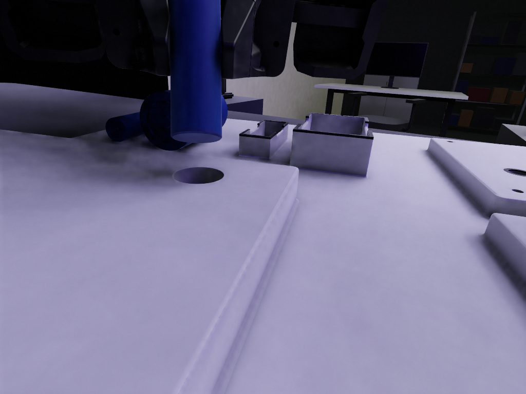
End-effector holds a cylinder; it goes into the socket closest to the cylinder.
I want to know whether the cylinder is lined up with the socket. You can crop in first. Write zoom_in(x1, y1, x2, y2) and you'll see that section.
zoom_in(80, 0, 370, 290)
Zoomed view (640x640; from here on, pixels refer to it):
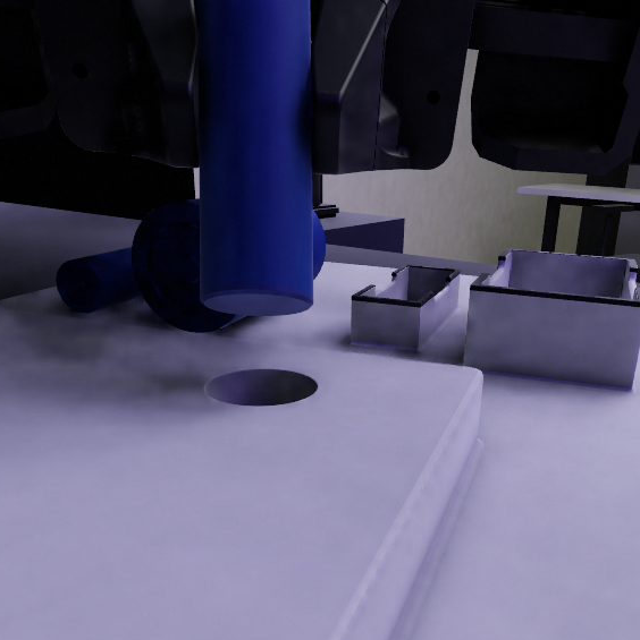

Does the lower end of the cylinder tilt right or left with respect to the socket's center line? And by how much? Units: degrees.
Left, 1.4°

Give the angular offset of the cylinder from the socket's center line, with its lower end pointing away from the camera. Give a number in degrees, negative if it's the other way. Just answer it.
-24.9
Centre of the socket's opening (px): (261, 385)
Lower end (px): (257, 305)
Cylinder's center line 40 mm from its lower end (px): (255, 35)
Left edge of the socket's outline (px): (204, 386)
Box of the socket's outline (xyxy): [204, 368, 316, 404]
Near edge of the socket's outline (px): (262, 405)
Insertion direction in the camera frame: [-0.05, 0.92, 0.40]
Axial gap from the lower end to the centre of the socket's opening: 12 mm
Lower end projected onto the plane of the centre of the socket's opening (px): (260, 386)
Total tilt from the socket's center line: 24.9°
